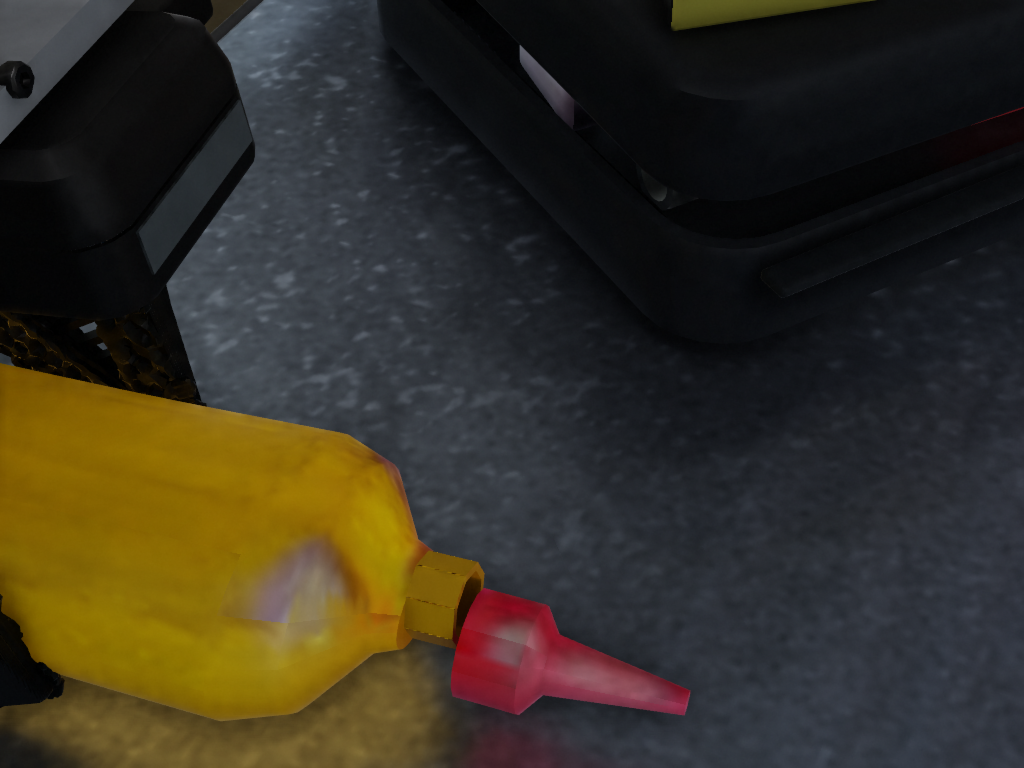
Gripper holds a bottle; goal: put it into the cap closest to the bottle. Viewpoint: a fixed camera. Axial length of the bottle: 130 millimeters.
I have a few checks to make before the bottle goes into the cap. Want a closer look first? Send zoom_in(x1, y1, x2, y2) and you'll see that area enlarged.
zoom_in(140, 408, 500, 768)
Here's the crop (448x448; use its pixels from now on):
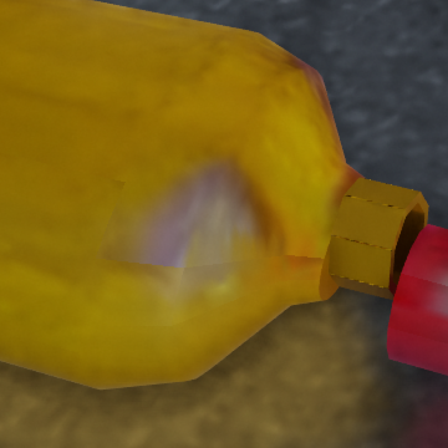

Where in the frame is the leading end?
(409, 246)

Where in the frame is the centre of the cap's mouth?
(412, 292)

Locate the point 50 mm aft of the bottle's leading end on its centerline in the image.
(88, 167)

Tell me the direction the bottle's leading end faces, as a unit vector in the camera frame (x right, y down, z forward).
[0.94, 0.19, -0.28]

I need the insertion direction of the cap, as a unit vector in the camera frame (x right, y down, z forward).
[0.94, 0.22, -0.25]

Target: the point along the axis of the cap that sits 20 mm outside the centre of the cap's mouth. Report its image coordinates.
(280, 254)

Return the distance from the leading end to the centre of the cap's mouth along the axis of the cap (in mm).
1.6 mm

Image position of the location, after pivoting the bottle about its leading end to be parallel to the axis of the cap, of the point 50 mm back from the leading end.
(86, 155)

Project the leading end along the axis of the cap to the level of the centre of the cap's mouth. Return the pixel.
(420, 249)

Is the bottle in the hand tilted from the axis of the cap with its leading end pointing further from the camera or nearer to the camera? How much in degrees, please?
Nearer, 2°

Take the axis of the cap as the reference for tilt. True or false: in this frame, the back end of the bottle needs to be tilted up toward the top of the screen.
True

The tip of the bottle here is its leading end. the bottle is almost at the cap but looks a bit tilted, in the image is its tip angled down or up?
its tip is angled up.

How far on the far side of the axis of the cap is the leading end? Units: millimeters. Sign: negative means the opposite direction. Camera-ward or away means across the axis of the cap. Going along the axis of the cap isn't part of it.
-2.7

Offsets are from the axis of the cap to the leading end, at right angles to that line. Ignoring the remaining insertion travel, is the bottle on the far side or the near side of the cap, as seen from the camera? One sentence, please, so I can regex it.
It is on the near side.
